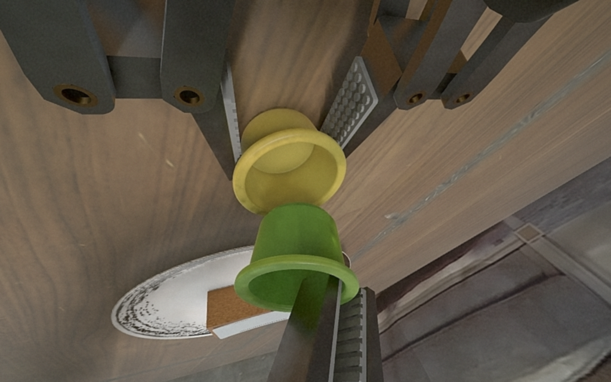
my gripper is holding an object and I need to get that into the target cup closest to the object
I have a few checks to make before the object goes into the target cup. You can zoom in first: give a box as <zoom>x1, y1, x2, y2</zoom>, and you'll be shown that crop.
<zoom>140, 60, 380, 300</zoom>
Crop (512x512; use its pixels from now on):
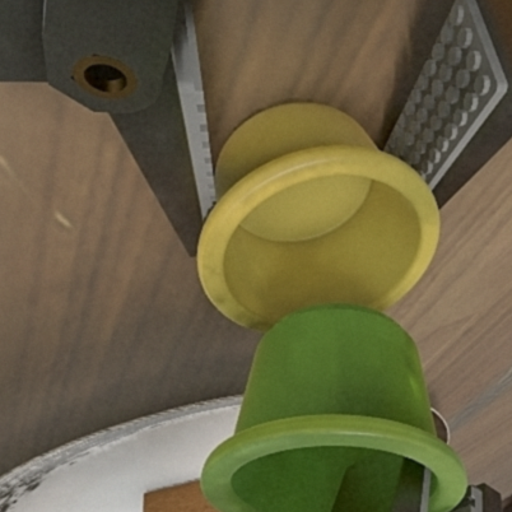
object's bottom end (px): (337, 352)
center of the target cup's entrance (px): (327, 264)
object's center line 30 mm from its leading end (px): (335, 474)
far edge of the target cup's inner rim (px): (344, 321)
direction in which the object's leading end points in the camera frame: [-0.01, -0.68, 0.73]
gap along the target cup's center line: 8.8 mm
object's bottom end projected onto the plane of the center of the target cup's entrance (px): (329, 325)
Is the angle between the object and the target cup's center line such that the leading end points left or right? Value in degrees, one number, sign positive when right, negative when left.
14.6
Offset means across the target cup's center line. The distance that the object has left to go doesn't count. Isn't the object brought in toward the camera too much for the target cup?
No
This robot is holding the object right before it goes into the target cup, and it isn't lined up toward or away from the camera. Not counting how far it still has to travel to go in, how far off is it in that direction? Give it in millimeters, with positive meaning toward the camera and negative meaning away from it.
-22.3 mm
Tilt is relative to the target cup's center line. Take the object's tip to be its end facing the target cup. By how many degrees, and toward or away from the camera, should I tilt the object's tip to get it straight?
7.4 degrees, toward the camera.
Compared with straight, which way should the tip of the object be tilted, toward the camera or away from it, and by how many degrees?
Toward the camera, 7.4°
